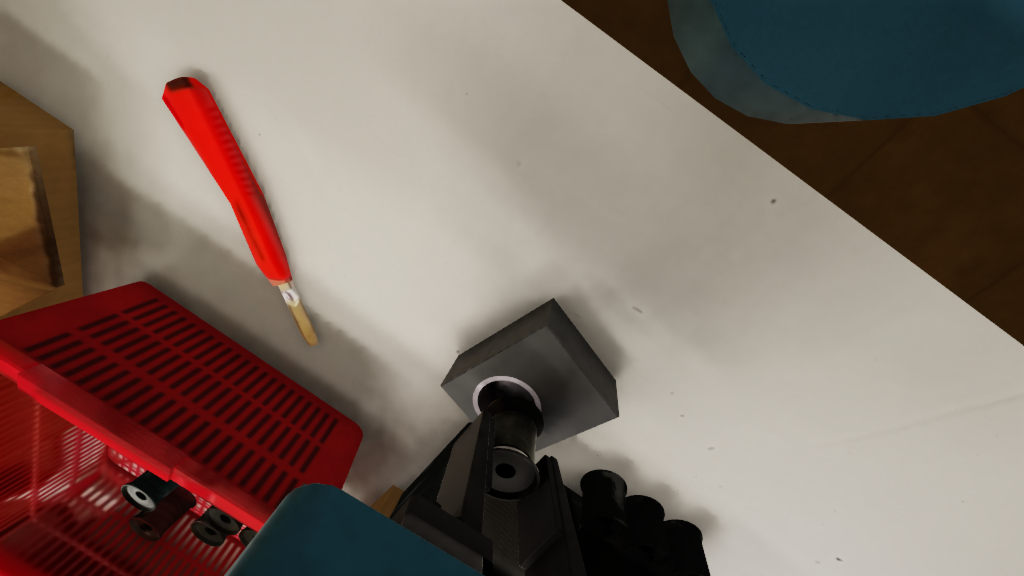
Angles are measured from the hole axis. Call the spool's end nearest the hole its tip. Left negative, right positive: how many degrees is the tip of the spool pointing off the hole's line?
-4°
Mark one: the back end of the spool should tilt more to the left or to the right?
left
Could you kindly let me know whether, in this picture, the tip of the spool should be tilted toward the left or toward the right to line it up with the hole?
The tip should be tilted toward the right.
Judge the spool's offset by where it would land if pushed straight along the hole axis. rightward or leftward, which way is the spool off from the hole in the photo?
rightward
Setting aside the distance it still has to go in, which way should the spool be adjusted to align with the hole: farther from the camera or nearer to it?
Nearer
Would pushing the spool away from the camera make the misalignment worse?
Yes
